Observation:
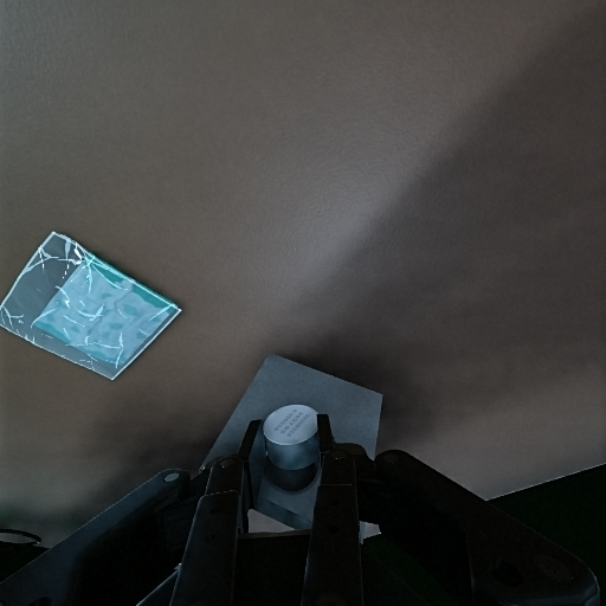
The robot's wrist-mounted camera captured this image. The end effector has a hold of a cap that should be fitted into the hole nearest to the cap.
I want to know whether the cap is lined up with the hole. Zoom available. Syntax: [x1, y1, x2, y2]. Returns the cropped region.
[230, 390, 360, 520]
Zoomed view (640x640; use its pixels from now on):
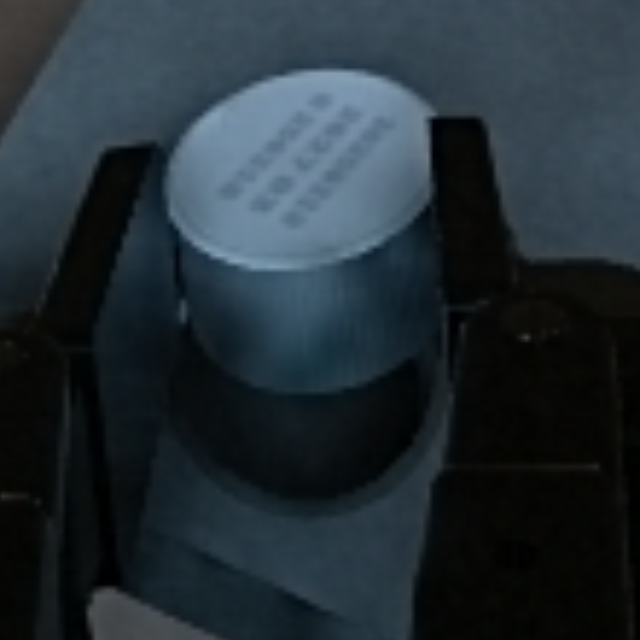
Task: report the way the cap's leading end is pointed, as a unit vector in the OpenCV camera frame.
[0.12, 0.95, 0.29]
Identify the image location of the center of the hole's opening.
[305, 349]
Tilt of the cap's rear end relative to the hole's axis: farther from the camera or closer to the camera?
farther
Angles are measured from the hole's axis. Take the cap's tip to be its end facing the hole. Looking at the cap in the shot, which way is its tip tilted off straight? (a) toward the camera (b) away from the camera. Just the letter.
a
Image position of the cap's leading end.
[324, 276]
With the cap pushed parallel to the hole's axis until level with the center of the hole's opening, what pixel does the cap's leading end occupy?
[303, 350]
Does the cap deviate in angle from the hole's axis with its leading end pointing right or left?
right
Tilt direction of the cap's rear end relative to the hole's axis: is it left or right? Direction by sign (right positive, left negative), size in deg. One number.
-20
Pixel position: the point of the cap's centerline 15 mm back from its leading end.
[305, 161]
